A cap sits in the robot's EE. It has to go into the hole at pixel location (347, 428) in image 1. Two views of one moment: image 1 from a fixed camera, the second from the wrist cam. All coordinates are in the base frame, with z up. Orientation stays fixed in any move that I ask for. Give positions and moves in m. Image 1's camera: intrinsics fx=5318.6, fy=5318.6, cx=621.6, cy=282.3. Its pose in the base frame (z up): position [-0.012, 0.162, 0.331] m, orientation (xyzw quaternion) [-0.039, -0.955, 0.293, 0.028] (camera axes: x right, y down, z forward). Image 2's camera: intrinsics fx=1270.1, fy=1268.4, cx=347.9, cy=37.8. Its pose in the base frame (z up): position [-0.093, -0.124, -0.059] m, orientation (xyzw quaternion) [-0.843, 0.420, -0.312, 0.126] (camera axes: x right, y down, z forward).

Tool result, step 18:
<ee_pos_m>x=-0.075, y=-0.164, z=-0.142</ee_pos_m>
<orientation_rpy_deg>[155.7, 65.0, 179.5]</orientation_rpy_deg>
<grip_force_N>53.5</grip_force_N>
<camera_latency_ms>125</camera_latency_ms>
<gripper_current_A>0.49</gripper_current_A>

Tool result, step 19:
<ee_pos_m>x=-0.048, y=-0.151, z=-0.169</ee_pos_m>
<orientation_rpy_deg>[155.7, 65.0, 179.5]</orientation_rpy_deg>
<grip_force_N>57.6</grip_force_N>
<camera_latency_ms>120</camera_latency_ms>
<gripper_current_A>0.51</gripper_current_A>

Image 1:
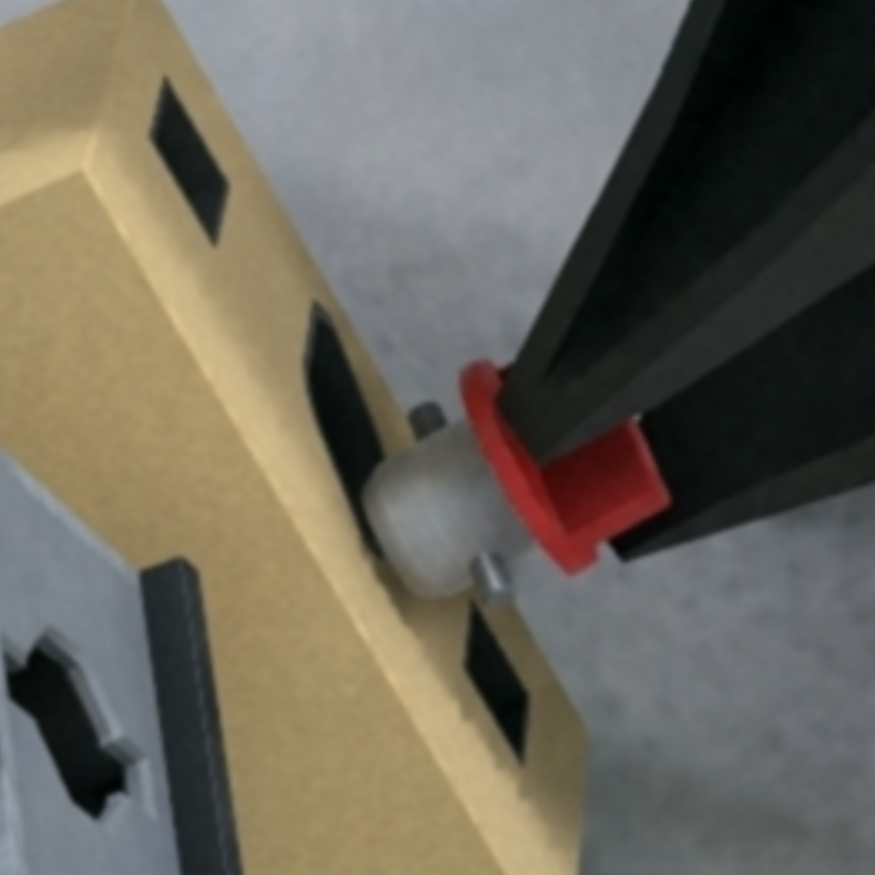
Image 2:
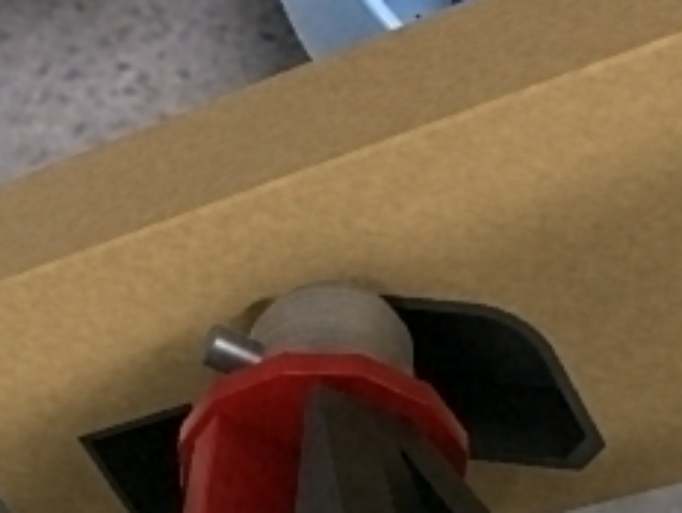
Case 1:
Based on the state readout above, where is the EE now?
x=-0.048, y=-0.151, z=-0.169

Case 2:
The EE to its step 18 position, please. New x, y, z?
x=-0.075, y=-0.164, z=-0.142
